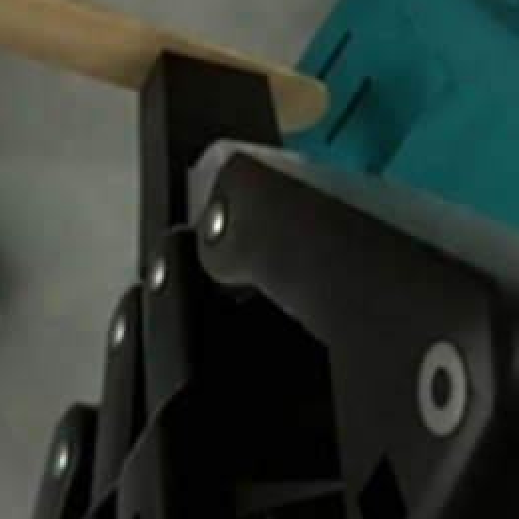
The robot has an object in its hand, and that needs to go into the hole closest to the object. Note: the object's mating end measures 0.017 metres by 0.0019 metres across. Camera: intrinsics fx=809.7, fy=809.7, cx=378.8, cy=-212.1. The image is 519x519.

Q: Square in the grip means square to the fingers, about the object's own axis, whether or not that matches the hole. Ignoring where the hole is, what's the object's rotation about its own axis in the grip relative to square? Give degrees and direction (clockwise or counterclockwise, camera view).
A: 8° clockwise

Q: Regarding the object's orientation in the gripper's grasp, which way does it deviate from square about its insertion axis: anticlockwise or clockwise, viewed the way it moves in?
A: Clockwise

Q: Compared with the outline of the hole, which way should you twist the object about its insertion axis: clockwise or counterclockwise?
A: Twist it counterclockwise.

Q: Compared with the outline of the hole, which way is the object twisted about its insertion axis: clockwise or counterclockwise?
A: It's twisted clockwise.

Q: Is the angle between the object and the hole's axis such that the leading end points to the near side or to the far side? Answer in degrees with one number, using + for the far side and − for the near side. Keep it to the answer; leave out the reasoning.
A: 1

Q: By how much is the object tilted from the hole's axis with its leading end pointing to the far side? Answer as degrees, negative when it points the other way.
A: 1

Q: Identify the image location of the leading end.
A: [321, 114]

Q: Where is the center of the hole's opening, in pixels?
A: [348, 111]

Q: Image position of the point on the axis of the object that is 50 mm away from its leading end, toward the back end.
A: [95, 45]

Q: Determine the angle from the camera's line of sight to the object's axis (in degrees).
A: 58°

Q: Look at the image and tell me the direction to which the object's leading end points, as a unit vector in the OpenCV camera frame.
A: [0.78, 0.43, 0.45]

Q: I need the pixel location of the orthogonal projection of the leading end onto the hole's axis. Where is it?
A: [325, 104]

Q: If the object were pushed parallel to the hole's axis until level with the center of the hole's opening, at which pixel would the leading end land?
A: [344, 121]
